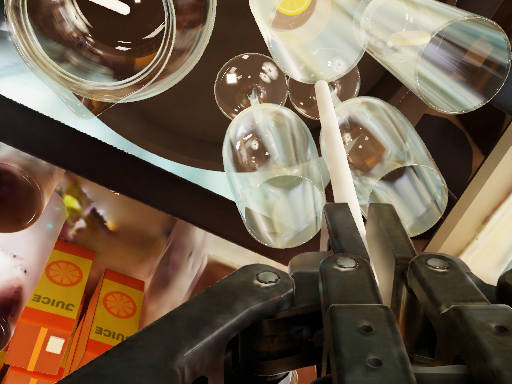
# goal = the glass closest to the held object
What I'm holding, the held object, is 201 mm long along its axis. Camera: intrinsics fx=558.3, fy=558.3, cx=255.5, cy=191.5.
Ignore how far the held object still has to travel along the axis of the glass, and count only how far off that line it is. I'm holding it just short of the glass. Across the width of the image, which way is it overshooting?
To the right.
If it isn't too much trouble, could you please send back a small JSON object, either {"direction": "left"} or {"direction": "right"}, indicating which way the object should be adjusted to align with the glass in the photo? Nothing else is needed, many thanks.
{"direction": "left"}
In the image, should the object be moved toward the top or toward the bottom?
Top
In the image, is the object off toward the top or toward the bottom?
Bottom
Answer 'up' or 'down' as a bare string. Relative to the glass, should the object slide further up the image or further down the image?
up
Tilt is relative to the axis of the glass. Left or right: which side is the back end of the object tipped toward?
Left
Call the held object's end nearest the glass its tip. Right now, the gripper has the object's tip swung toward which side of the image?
Right
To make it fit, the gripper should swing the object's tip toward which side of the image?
Left
